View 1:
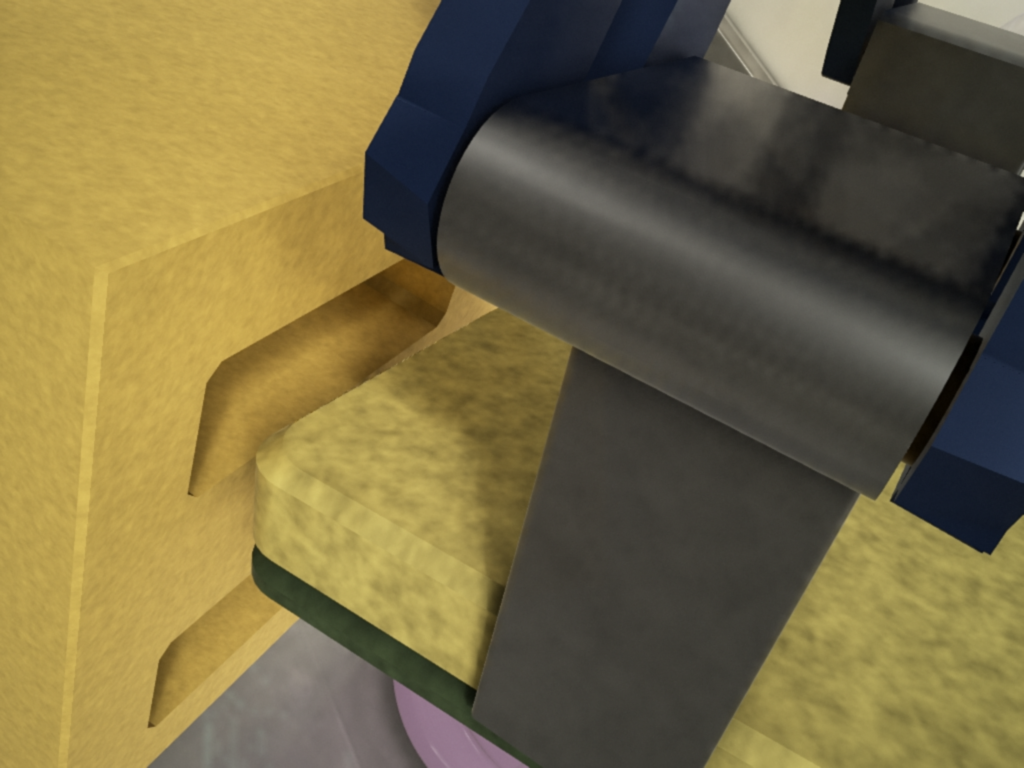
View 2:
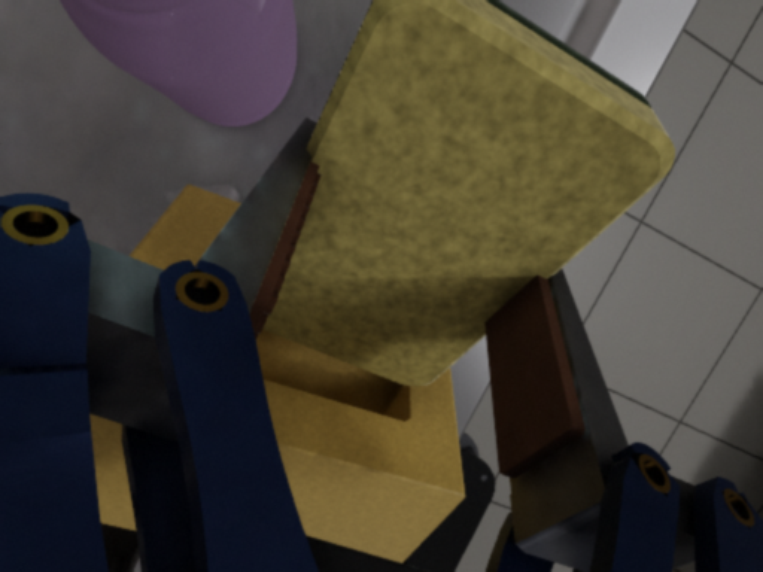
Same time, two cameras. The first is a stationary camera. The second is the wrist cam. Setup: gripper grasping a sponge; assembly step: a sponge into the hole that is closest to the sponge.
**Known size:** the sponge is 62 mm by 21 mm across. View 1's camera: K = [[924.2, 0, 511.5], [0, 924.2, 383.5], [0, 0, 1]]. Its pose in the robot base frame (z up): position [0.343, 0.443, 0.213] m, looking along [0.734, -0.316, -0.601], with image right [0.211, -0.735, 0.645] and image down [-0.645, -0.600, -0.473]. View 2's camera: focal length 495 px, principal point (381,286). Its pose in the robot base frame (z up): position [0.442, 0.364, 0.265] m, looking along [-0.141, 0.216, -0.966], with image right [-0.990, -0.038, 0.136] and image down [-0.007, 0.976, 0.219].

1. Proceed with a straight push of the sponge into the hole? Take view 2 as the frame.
No. Tilt the sponge's tail end 7 degrees left and 9 degrees to the far side, pivoting on its leading end. Move the sponge 1 mm left and 6 mm to the near side. Then guide it straight in.
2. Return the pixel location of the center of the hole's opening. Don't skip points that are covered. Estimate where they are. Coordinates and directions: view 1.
(353,340)
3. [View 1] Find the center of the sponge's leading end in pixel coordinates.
(390,414)
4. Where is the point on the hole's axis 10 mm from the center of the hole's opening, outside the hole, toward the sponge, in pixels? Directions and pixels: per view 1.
(409,375)
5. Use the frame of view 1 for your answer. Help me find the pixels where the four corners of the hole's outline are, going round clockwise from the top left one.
(208,368), (479,215), (442,323), (185,505)
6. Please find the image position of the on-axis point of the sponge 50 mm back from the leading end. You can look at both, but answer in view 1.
(710,580)
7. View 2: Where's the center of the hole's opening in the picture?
(316,366)
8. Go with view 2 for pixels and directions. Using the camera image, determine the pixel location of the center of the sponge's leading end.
(336,333)
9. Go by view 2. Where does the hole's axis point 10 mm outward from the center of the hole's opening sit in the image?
(327,344)
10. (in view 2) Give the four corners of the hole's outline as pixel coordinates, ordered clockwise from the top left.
(225,310), (409,370), (410,423), (202,361)
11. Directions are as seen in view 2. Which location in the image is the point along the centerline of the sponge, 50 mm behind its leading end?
(419,222)
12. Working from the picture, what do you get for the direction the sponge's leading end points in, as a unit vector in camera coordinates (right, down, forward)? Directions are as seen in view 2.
[-0.45, 0.59, 0.67]
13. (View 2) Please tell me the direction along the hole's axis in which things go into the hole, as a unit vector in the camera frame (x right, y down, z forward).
[-0.39, 0.74, 0.55]
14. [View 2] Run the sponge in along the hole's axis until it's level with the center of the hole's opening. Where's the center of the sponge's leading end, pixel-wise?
(326,354)
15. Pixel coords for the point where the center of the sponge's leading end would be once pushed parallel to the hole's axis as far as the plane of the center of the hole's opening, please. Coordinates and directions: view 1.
(334,379)
